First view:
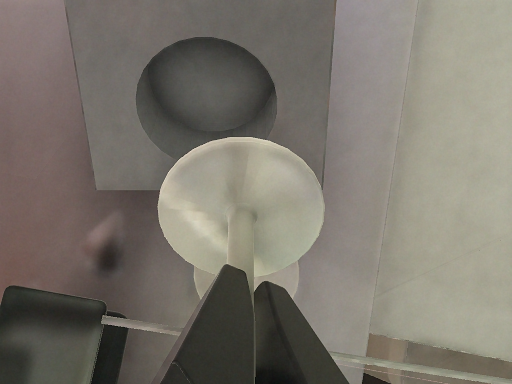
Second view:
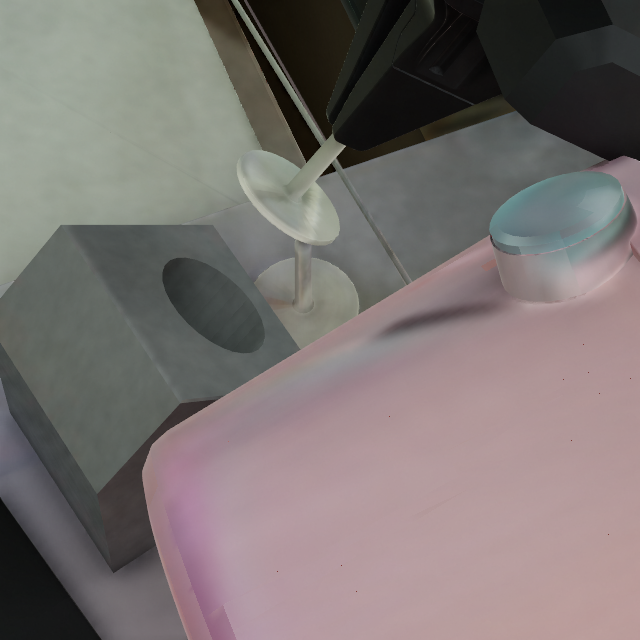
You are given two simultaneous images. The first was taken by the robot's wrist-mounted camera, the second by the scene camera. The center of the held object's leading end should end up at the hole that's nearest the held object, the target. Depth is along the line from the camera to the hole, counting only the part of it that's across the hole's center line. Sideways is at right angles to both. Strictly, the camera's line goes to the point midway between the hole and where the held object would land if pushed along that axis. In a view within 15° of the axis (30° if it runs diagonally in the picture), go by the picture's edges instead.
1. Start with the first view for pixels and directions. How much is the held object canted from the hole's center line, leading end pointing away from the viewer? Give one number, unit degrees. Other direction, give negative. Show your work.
Leading end at (241, 209)
10 mm back along its center line: (240, 237)
If it were straight, that would be at (240, 237)
The difference has a component of 0.2 px toward the viewer
At about 4.05 px/mm, that's 0.2 / 4.05 = 0.0 mm
Its back end leans asin(0.0 / 10) = 0° that way
=> 0
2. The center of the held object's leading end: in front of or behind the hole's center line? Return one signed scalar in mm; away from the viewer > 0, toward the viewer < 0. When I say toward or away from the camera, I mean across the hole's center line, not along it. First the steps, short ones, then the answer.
The first view: leading end at (241, 209), hole at (206, 106)
The second view: leading end at (286, 200), hole at (214, 304)
Let g be the gap along the axis, d the offset away from the first view's camera, and s the offset to the right in the first view
s ≈ 10.0 mm
In the first view it looks 20.2 mm out along the axis: 0.42 g + 0.9 d - 0.07 s = 20.2
In the second view it looks 35.2 mm out along the axis: 0.87 g + 0.41 d + 0.26 s = 35.2
Solving: g = 34.0 mm, d = 7.4 mm
=> 7.4
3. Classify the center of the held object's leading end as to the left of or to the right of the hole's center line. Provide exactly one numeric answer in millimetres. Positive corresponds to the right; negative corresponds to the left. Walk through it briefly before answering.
Leading end at (241, 209), hole at (206, 106)
Gap along the axis ≈ 33.9 mm
Pushed straight in, it lands at (243, 135)
Its miss has a component of 39.1 px to the right
Scale that way ≈ 3.93 px/mm
Offset = 39.1 / 3.93 = 9.9 mm
=> 9.9
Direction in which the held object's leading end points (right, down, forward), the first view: [-0.01, -0.54, 0.84]
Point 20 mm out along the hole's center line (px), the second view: (256, 258)
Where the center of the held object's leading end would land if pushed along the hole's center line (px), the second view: (215, 279)
